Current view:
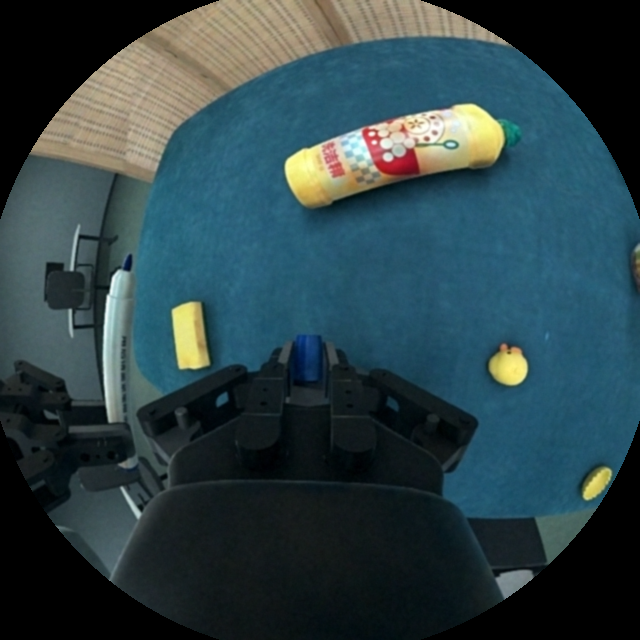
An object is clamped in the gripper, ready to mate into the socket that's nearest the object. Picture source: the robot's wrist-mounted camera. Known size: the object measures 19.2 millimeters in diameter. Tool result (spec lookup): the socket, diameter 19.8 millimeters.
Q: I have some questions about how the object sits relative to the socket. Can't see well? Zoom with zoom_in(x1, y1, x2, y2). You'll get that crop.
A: zoom_in(260, 330, 360, 430)
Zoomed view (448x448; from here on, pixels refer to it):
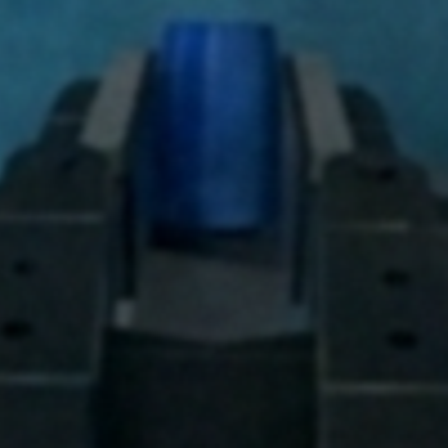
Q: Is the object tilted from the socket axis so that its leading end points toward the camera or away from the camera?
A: Toward
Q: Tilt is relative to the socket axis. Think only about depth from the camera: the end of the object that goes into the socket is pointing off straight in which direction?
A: Toward the camera
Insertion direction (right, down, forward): [-0.24, 0.96, 0.16]
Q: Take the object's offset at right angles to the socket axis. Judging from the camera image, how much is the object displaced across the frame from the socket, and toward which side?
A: 1 mm toward the right
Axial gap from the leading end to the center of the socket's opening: 4 mm
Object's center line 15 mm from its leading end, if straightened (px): [239, 125]
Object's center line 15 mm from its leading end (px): [217, 117]
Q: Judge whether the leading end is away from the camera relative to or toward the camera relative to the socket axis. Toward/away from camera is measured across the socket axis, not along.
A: Toward
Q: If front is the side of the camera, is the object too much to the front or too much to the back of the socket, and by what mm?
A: Too much to the front, 12 mm.
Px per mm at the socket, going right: 6.2
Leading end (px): [215, 217]
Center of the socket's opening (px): [209, 207]
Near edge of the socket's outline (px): [202, 232]
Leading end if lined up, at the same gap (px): [215, 184]
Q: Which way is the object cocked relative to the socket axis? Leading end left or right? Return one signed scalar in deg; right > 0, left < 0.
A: 13
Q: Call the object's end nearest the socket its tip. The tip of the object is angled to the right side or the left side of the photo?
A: It is angled to the right side.
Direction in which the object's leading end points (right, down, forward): [-0.02, 1.00, -0.08]
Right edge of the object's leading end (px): [280, 218]
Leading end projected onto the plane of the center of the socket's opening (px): [209, 241]
